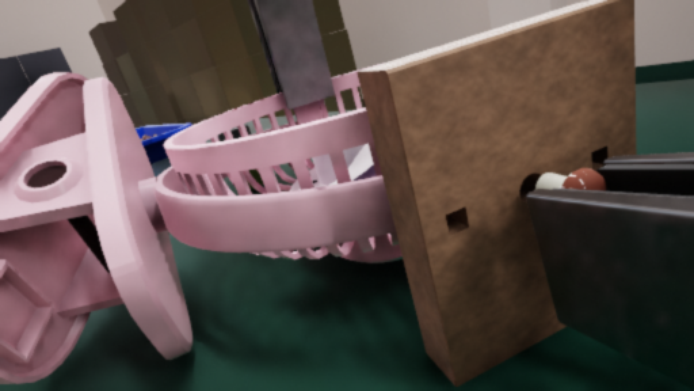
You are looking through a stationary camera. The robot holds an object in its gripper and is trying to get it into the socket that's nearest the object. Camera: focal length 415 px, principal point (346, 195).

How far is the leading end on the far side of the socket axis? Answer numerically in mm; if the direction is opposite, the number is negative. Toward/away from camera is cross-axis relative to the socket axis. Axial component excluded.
-0.6
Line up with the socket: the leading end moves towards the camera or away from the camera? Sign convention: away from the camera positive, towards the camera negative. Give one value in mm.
+0.6
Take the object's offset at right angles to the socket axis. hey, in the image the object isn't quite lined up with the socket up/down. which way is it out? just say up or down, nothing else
up
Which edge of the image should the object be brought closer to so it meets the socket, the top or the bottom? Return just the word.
bottom
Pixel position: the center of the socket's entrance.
(532, 188)
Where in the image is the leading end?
(546, 186)
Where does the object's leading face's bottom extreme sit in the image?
(541, 200)
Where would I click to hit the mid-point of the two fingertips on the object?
(589, 238)
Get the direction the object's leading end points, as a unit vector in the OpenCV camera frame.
[-0.35, -0.25, 0.90]
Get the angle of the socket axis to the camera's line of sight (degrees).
46.3°
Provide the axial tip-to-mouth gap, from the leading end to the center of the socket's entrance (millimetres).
4.3 mm
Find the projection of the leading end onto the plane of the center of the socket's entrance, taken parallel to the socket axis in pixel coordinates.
(532, 182)
